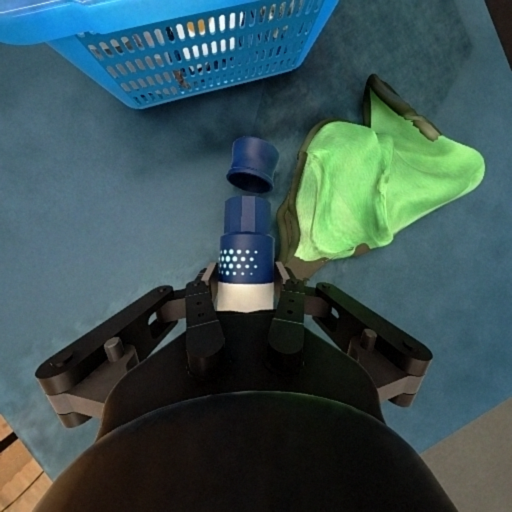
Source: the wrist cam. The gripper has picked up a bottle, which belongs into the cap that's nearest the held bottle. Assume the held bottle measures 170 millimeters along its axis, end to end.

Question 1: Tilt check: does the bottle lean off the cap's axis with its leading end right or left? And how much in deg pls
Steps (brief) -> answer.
Leading end at (247, 204)
50 mm back along its center line: (246, 259)
If it were straight, that would be at (236, 258)
The difference has a component of 10.4 px right
At about 1.11 px/mm, that's 10.4 / 1.11 = 9.4 mm
Its back end leans asin(9.4 / 50) = 11° that way, so its leading end points left
Final answer: 11° left
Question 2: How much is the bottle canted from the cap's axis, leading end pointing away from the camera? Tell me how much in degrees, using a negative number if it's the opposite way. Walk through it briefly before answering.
If it were straight, the bottle would be seen about 75° from end-on
It's seen about 71° from end-on
Its back end leans 75 - 71 = 4° closer to the camera, so its leading end points farther from the camera
Final answer: 4
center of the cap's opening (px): (249, 183)
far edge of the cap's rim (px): (248, 191)
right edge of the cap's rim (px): (270, 189)
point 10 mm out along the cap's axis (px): (247, 193)
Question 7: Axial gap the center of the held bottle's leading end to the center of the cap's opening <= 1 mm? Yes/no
no
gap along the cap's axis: 24.8 mm
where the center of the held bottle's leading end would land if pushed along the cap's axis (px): (253, 177)
